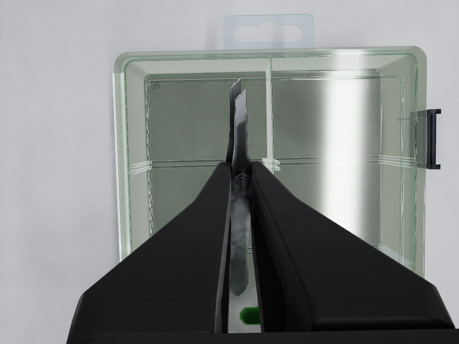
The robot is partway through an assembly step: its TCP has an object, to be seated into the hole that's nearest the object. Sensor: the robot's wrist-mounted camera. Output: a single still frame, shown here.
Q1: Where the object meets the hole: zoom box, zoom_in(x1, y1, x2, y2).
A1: zoom_in(190, 224, 310, 344)
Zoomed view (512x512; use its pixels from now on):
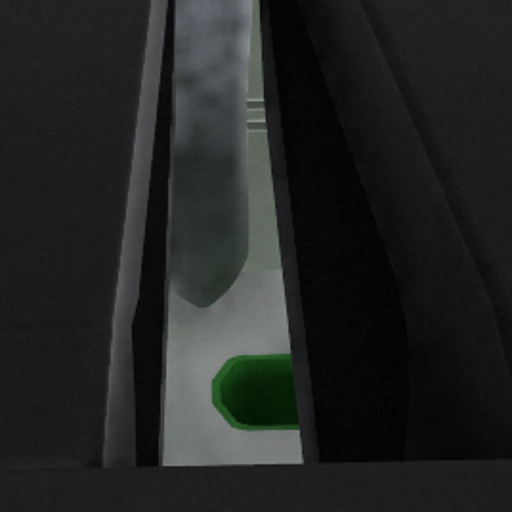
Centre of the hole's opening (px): [280, 391]
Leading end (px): [203, 299]
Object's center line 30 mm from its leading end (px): [202, 74]
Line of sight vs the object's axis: 34°
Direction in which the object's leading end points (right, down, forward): [0.01, 0.76, 0.65]
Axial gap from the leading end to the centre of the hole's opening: 5.5 mm
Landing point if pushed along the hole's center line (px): [203, 339]
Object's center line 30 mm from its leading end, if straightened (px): [203, 51]
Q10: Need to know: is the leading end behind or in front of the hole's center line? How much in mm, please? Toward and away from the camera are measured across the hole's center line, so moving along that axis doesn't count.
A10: Behind, 5.2 mm
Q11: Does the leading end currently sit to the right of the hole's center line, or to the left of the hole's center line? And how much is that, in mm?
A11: Left, 6.9 mm
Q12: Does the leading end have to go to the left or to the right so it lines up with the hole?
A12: Right
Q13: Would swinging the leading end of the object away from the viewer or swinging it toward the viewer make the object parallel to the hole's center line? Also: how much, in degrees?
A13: Toward, 5°
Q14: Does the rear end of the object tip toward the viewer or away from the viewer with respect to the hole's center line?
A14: Toward
